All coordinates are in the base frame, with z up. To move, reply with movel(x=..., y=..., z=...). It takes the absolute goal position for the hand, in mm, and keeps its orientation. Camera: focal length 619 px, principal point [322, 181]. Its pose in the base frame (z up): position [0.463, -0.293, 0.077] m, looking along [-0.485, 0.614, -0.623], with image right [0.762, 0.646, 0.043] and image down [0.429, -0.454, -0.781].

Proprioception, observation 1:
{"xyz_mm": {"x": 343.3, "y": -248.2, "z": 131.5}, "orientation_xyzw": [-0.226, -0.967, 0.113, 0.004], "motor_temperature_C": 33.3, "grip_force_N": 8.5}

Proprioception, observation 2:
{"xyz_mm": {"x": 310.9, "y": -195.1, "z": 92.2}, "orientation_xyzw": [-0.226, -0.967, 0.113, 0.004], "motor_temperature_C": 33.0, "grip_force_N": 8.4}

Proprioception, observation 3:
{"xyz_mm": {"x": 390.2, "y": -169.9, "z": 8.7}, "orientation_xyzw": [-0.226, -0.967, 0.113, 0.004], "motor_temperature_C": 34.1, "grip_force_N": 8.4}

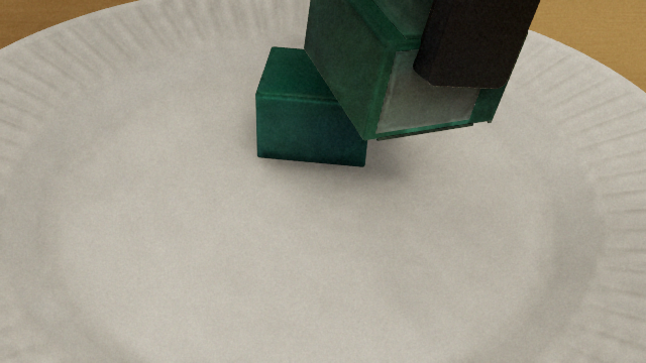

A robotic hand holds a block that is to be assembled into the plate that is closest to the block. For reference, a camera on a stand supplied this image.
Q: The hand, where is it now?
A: {"x": 390.2, "y": -169.9, "z": 8.7}
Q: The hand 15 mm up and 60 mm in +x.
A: movel(x=450.2, y=-169.9, z=23.7)
